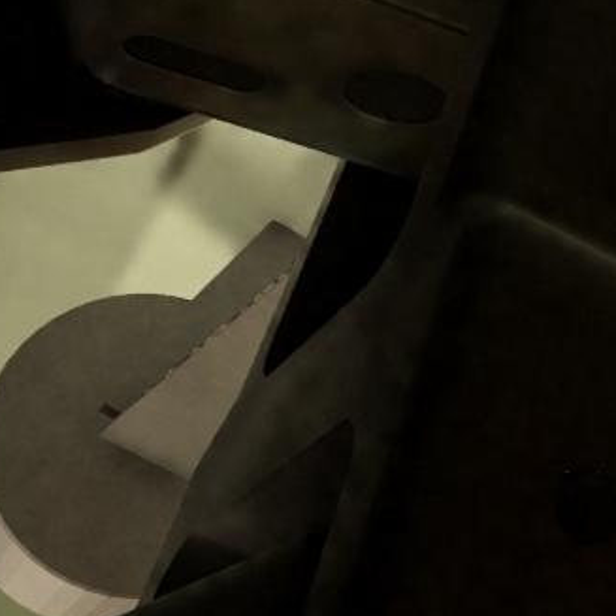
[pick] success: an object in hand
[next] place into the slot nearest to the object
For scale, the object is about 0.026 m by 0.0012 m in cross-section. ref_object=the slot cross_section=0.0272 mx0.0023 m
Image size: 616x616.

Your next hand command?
Swing the object's tail end 7° toward the top of the picture, pivoting on its leading end. Twist it 6° clockwise, as seen from its tail end. Shift the object 7 mm toward the top of the picture. Then slide it straight in.
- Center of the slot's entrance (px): [152, 438]
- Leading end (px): [151, 458]
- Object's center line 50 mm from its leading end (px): [208, 420]
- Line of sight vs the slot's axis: 20°
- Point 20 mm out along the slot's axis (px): [174, 412]
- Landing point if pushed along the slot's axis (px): [145, 465]
